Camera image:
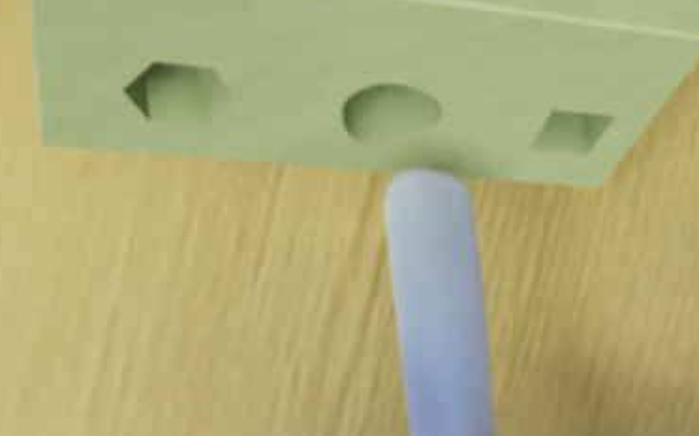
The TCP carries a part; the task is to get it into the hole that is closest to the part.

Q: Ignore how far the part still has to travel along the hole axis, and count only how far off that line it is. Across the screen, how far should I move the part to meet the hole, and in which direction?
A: 4 mm to the left

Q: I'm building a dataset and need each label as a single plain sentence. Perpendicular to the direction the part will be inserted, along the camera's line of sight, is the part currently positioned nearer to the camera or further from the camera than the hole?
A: It is positioned nearer to the camera.

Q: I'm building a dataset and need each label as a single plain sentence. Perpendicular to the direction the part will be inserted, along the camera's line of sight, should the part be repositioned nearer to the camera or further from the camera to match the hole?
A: It should be repositioned further from the camera.

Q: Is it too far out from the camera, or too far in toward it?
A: Too far in toward the camera, 6 mm.
